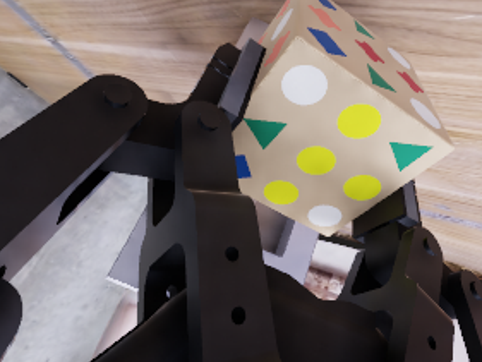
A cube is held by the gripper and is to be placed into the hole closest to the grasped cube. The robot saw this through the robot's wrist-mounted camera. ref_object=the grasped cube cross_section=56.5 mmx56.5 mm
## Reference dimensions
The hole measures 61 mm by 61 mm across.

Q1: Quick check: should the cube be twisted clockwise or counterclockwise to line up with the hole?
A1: clockwise

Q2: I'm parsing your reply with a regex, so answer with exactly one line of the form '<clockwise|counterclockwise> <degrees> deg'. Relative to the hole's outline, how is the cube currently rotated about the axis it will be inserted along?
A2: counterclockwise 4 deg

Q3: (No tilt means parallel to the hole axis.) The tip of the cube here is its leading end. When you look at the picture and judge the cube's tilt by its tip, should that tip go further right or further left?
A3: The tip should go further right.

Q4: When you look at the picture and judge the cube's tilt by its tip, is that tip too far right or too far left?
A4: The tip is too far left.

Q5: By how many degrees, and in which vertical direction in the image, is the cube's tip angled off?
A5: 22° down

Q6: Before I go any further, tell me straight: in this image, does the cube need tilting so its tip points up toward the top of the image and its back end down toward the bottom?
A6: Yes

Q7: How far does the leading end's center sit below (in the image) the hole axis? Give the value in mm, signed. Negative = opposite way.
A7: -0.3

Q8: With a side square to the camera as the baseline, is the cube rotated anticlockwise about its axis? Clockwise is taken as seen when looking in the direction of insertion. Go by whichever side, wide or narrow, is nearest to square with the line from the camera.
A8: yes
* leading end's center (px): (273, 153)
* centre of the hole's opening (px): (251, 180)
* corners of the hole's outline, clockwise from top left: (223, 112), (317, 155), (282, 258), (172, 210)
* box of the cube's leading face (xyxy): [193, 84, 328, 238]
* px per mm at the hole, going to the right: 1.8
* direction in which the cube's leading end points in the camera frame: [-0.56, 0.63, 0.54]

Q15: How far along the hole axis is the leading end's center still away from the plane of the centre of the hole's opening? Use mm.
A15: Unclear from this far: roughly 41 to 61 mm. A closer look would help.
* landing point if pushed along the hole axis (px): (252, 180)
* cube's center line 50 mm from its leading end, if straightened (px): (313, 99)
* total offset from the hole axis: 0.9 mm
